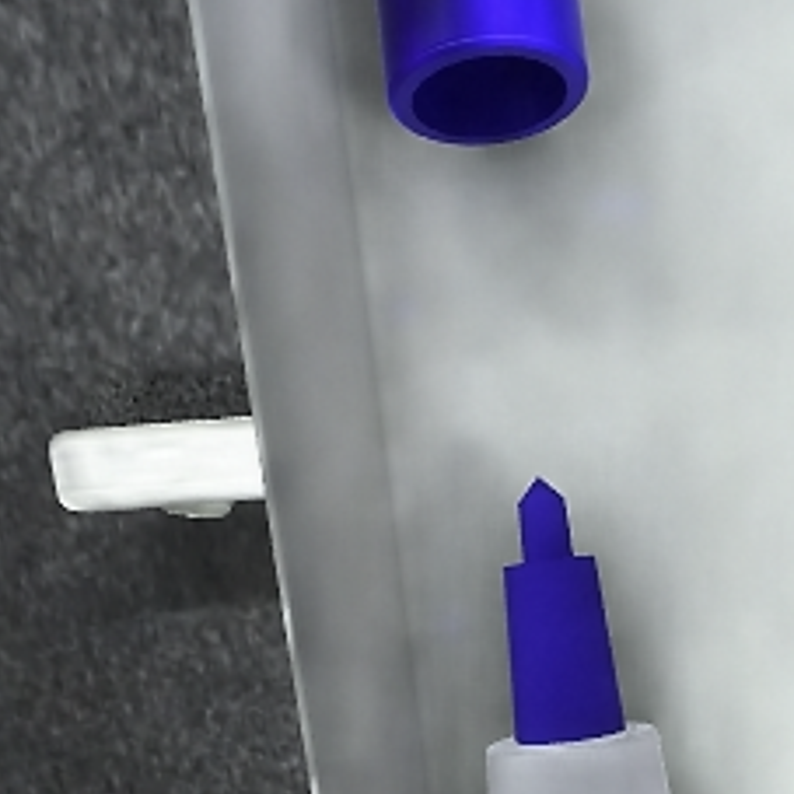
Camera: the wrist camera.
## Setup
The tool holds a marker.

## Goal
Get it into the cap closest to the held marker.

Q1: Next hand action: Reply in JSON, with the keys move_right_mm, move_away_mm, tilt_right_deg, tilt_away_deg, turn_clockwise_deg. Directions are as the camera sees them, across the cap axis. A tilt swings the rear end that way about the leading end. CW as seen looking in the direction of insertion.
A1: {"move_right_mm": -0.3, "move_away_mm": -1.9, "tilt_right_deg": -1, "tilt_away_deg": 0, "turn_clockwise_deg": 0}
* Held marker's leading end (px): (538, 475)
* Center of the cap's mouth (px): (489, 99)
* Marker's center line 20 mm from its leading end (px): (568, 712)
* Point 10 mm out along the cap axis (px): (507, 247)
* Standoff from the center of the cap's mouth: 26.6 mm
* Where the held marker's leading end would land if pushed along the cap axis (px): (495, 111)
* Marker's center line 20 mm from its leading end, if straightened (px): (565, 713)
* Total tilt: 0.5°
